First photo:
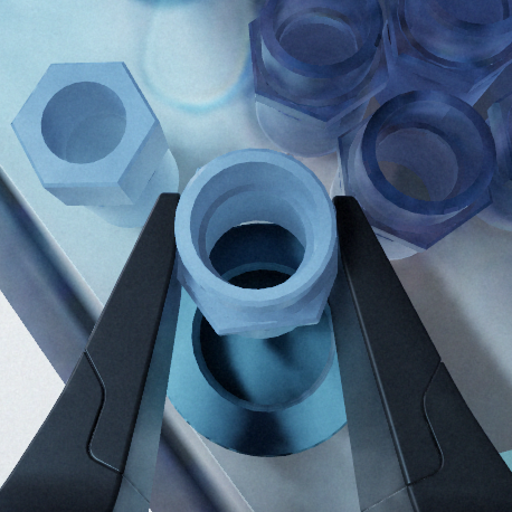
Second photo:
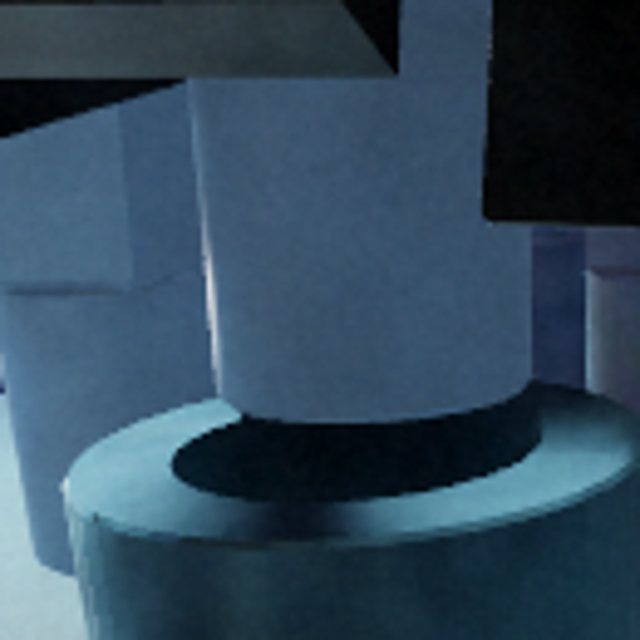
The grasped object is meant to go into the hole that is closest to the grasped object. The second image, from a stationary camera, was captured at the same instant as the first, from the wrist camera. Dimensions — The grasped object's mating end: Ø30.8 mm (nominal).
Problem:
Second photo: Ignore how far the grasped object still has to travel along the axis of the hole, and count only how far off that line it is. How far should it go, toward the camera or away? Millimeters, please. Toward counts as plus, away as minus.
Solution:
+14.4 mm
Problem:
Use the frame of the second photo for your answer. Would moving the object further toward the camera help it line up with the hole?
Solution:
Yes
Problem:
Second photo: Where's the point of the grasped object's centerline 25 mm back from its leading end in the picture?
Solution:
[359, 120]
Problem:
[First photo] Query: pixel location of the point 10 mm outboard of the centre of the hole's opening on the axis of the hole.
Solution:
[262, 334]
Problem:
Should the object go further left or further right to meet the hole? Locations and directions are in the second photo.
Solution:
left
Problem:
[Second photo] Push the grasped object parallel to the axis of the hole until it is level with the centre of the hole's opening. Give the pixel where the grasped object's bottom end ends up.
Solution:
[376, 403]
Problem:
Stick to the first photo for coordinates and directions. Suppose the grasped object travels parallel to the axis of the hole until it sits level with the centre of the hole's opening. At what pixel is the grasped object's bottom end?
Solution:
[258, 272]
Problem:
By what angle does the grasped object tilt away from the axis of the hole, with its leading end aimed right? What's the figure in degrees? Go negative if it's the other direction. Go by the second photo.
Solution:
-1
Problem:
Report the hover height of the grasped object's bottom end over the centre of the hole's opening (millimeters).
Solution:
1.4 mm
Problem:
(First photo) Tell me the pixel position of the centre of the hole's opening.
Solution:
[263, 334]
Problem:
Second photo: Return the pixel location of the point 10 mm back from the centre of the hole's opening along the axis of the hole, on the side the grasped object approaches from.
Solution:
[346, 334]
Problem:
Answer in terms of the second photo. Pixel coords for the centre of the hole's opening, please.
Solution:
[355, 444]
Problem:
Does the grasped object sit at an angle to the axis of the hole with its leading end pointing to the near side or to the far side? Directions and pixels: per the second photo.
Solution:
near side
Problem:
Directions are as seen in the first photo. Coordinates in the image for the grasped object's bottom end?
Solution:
[258, 271]
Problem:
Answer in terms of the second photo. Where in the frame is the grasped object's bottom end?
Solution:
[374, 389]
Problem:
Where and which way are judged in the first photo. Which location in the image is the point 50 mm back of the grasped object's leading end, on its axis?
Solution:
[254, 230]
